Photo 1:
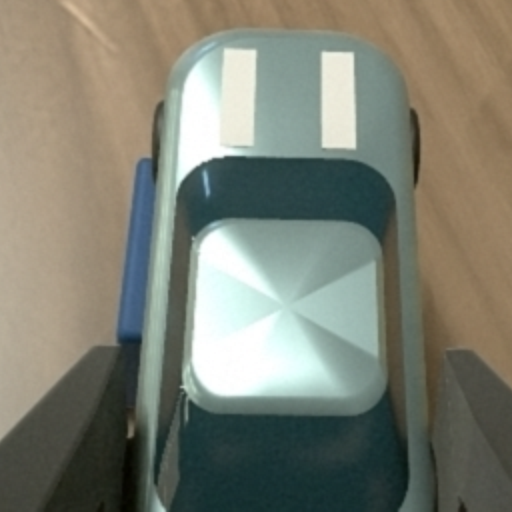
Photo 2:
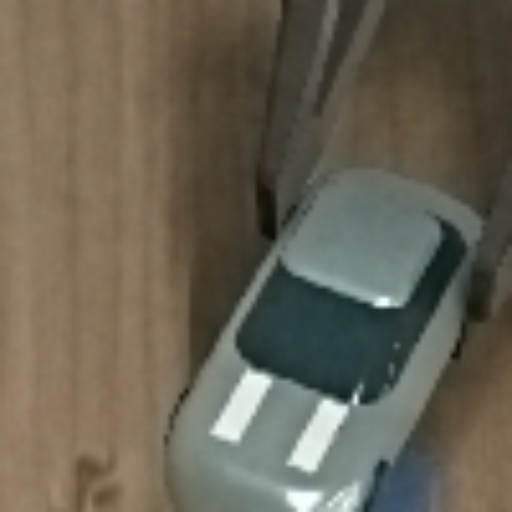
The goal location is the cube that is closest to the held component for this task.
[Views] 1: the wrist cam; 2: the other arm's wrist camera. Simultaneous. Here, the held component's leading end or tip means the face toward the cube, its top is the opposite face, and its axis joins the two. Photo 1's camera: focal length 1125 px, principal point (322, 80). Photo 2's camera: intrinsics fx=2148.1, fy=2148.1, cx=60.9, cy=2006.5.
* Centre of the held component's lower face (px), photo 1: (282, 324)
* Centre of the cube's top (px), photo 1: (228, 248)
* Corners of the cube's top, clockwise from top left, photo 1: (134, 152), (329, 167), (330, 353), (113, 340)
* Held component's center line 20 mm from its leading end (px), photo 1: (287, 247)
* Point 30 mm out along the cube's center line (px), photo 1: (254, 119)
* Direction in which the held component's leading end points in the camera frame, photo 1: [-0.06, 0.58, 0.82]
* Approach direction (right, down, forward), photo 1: [-0.16, 0.57, 0.81]
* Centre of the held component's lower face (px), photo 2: (321, 409)
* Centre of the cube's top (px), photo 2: (332, 491)
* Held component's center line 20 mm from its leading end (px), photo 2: (345, 272)
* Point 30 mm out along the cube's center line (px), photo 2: (351, 280)
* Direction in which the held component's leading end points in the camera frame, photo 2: [-0.06, 0.28, 0.96]
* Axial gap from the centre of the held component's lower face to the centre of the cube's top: 3.5 mm
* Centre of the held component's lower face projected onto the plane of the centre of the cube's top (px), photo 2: (319, 432)
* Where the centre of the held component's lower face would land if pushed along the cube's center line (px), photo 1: (278, 336)
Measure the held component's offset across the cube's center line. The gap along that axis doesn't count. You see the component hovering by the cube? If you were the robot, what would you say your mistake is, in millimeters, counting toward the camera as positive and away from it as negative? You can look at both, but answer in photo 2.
-12.6 mm
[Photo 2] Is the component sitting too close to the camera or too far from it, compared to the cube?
Too far
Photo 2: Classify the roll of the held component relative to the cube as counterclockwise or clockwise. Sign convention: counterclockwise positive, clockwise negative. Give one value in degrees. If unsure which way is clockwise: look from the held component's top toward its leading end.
+0.2
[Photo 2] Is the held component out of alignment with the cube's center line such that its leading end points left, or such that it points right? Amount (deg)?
Left, 5.5 deg
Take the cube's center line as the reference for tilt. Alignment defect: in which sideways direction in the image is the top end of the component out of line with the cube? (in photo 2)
Right
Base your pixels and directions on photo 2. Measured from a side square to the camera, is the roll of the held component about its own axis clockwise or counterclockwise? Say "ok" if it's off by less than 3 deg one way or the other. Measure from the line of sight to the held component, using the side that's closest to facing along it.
Clockwise
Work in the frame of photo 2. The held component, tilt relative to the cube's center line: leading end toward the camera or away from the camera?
Away
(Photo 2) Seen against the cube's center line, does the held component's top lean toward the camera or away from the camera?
Toward
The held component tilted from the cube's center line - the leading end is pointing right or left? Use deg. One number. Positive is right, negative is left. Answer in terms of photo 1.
+5.8
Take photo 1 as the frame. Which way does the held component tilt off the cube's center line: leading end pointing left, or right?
Right
